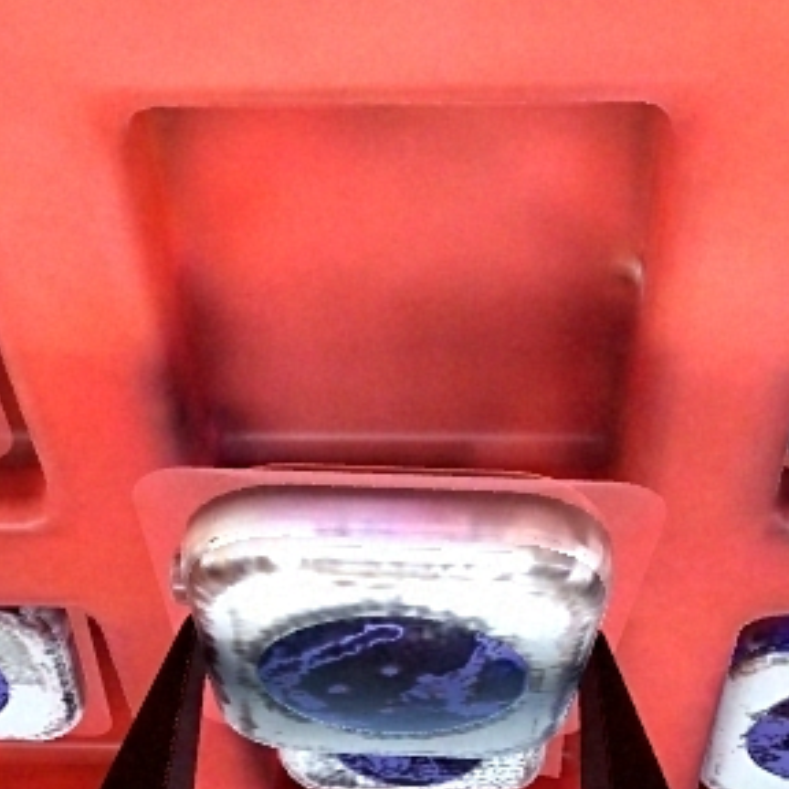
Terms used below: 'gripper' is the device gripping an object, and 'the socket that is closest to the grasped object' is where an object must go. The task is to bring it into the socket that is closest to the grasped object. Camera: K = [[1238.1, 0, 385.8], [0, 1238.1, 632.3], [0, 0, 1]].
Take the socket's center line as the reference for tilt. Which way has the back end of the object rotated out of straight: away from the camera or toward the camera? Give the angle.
Away from the camera, 11°
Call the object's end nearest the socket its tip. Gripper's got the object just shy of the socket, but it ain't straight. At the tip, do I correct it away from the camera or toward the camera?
Away
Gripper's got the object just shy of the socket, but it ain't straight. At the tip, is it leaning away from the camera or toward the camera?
Toward
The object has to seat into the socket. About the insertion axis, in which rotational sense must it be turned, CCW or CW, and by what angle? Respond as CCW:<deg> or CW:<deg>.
CCW:4
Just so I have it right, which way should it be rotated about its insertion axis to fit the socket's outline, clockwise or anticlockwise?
Anticlockwise
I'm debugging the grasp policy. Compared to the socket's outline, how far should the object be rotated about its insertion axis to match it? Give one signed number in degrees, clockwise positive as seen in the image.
-4°
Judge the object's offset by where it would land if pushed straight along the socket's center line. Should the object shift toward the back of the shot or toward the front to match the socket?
Toward the front
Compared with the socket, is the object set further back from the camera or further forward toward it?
Further back
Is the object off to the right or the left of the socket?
It's off to the right.
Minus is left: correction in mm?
-0.7 mm
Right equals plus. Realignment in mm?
-0.7 mm
